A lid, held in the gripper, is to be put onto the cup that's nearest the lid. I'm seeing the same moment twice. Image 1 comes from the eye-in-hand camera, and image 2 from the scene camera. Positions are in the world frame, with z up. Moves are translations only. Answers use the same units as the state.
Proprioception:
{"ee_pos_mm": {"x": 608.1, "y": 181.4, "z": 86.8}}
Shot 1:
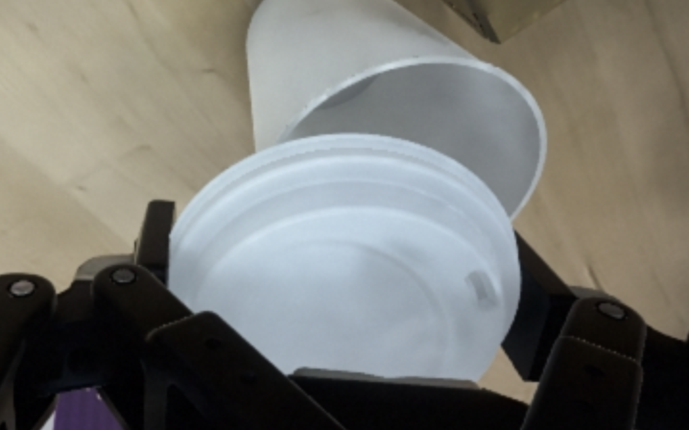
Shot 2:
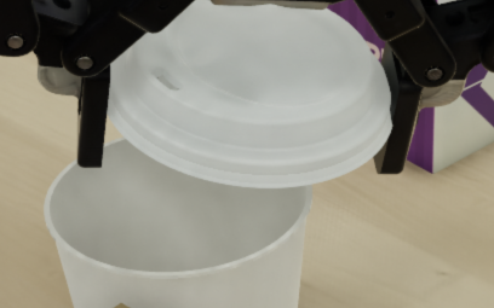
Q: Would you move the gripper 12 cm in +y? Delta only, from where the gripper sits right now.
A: {"x": 0.0, "y": 120.0, "z": 0.0}

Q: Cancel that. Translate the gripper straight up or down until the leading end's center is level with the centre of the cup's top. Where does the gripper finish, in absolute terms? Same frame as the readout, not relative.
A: {"x": 608.1, "y": 181.4, "z": 62.4}
